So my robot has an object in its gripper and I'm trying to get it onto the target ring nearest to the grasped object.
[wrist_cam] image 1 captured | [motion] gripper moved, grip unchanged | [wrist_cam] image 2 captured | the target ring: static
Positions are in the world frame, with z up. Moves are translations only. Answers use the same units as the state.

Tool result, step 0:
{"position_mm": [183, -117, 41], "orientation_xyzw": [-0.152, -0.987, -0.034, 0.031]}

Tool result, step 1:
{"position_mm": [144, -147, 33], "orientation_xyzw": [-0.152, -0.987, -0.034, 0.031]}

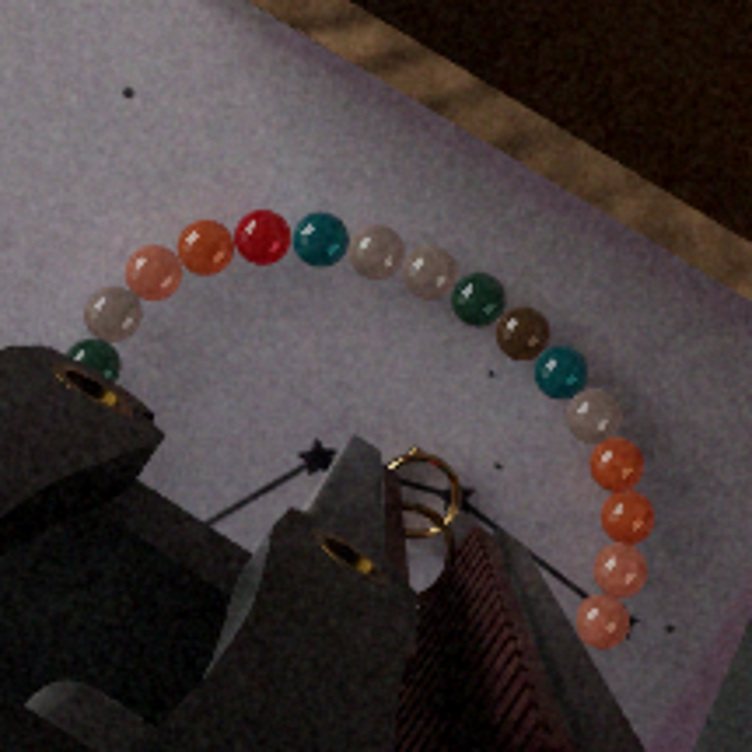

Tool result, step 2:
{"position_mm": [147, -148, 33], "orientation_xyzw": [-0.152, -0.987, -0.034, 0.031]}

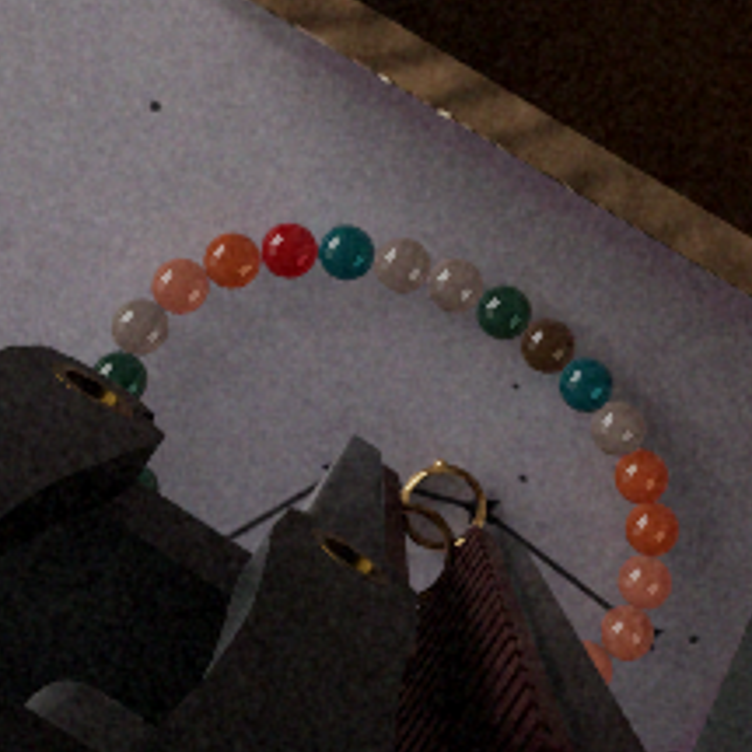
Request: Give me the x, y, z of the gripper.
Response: [147, -148, 33]
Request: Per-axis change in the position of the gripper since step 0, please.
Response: [-36, -31, -8]
